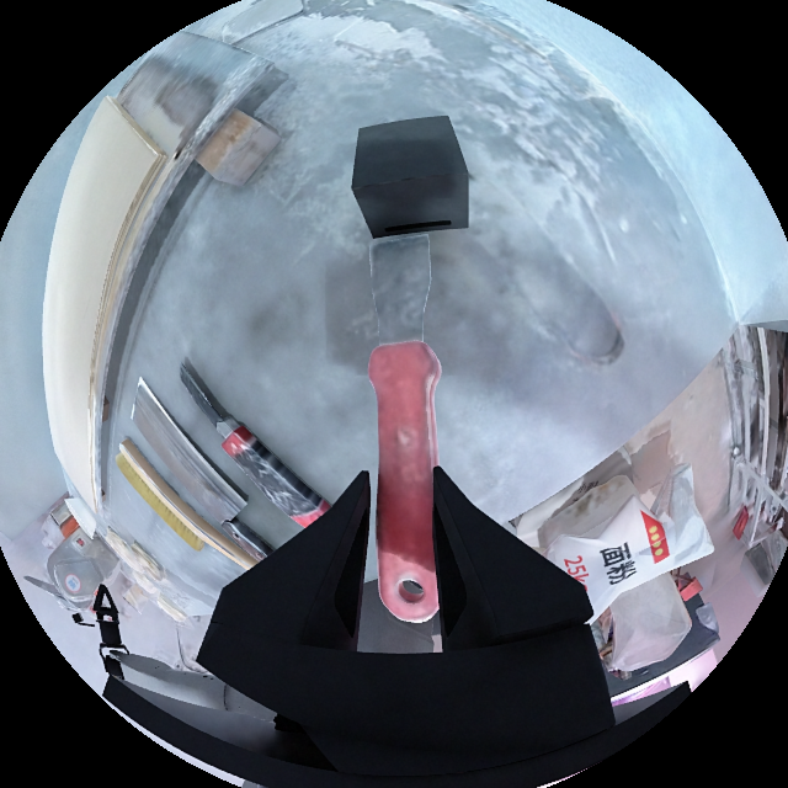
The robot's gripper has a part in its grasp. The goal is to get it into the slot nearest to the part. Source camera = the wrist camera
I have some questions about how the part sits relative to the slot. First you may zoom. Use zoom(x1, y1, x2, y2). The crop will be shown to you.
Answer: zoom(200, 130, 510, 440)
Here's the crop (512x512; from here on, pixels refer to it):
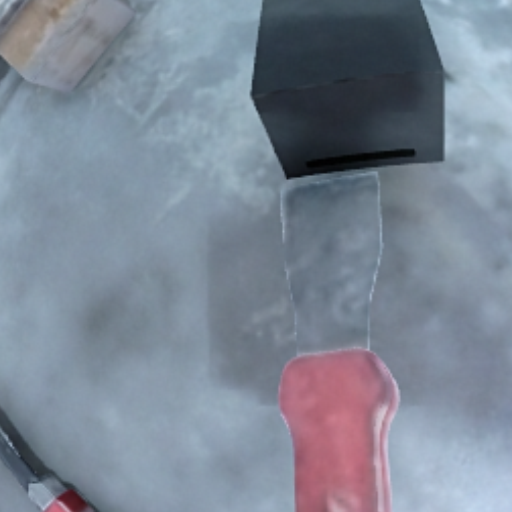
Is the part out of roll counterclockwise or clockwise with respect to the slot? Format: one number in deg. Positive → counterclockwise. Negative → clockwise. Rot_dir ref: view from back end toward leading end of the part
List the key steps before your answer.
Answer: Across its leading end, its midline runs from (281, 190) to (376, 170)
Matched to the slot, that would run from (279, 187) to (377, 173)
So it's rolled about 6° counterclockwise
=> +6
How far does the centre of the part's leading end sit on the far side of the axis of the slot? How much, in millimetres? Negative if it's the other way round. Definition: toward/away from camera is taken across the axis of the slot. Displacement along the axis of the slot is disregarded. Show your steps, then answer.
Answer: Leading end at (327, 179), slot at (360, 157)
Gap along the axis ≈ 3.1 mm
Pushed straight in, it lands at (327, 172)
Its miss has a component of 13.2 px to the far side
Scale that way ≈ 2.26 px/mm
Offset = 13.2 / 2.26 = 5.8 mm
=> +5.8
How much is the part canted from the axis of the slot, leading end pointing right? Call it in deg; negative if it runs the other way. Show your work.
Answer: Leading end at (327, 179)
50 mm back along its center line: (335, 338)
If it were straight, that would be at (333, 335)
The difference has a component of 2.0 px right
At about 4.04 px/mm, that's 2.0 / 4.04 = 0.5 mm
Its back end leans asin(0.5 / 50) = 1° that way, so its leading end points left
=> -1
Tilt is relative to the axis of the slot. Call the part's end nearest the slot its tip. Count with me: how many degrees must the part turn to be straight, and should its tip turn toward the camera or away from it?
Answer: 3 degrees, away from the camera.
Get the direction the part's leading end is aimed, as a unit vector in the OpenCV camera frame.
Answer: [-0.03, -0.99, 0.15]
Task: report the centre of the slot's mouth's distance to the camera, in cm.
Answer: 14.3 cm
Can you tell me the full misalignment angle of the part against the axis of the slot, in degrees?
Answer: 3
